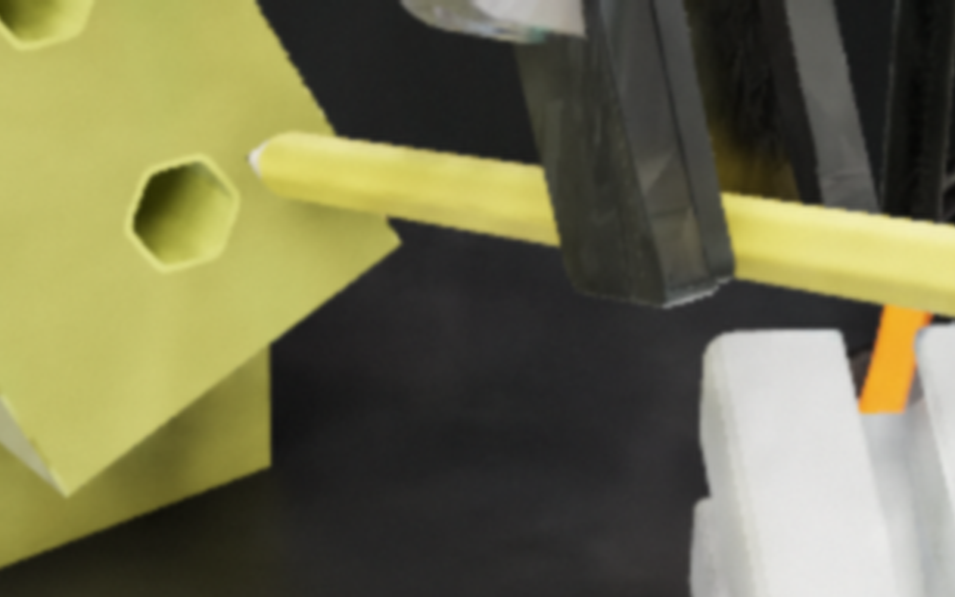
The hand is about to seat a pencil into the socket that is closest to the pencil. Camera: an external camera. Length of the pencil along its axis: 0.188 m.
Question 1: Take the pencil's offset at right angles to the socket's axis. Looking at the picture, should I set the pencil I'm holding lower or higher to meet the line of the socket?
lower

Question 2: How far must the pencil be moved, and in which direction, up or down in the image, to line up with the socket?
5.6 mm down

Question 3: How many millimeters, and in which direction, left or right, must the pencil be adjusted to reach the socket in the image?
7.9 mm, left

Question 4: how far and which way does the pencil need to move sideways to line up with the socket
7.9 mm left

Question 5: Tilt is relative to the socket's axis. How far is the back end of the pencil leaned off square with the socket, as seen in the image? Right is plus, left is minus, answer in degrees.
-2°

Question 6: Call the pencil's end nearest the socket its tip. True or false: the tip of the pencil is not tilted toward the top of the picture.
True

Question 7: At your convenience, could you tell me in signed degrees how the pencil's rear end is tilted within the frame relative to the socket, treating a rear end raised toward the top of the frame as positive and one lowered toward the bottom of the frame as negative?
+11°

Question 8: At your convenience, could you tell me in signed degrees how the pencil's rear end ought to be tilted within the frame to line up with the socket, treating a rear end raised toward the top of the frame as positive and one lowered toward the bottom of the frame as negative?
-11°
